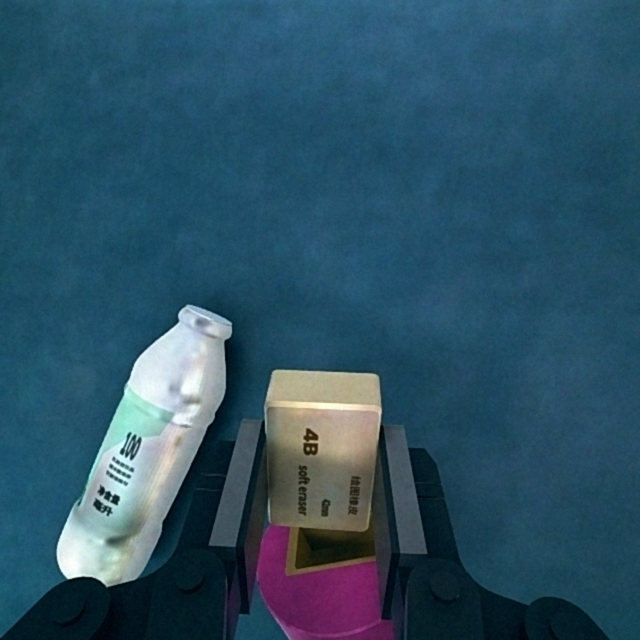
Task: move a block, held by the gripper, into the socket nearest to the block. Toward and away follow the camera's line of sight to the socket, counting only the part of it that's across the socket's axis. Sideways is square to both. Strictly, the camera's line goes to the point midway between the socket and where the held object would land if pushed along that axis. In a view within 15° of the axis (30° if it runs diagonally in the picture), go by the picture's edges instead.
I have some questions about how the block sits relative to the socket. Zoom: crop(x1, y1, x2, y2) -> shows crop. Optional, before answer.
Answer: crop(110, 260, 490, 640)
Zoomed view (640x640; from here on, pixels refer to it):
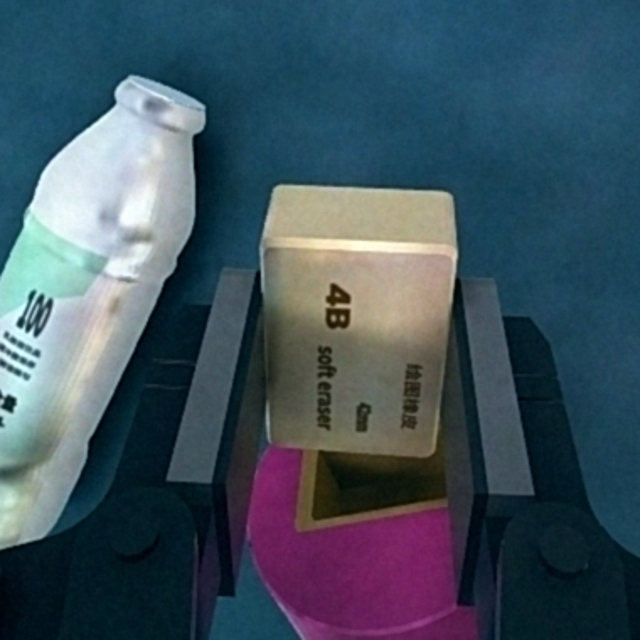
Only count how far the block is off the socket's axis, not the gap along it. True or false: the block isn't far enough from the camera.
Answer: True
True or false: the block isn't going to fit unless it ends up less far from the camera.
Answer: False
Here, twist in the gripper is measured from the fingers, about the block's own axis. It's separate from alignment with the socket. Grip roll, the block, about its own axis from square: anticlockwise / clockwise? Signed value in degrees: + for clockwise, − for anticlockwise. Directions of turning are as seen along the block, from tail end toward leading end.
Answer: 1.5
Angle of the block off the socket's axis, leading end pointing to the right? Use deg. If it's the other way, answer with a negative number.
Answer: -18.2
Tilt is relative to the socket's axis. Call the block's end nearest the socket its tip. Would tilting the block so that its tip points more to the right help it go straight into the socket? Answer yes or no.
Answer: yes
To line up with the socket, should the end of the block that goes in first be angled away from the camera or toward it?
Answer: toward
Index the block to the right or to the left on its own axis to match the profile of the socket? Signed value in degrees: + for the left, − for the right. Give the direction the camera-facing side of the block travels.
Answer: -0.5
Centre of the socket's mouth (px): (389, 470)
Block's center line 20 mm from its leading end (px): (354, 336)
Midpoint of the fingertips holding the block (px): (355, 350)
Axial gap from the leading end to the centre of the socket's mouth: 18.9 mm
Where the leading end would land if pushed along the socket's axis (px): (389, 493)
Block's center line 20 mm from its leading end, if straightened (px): (310, 339)
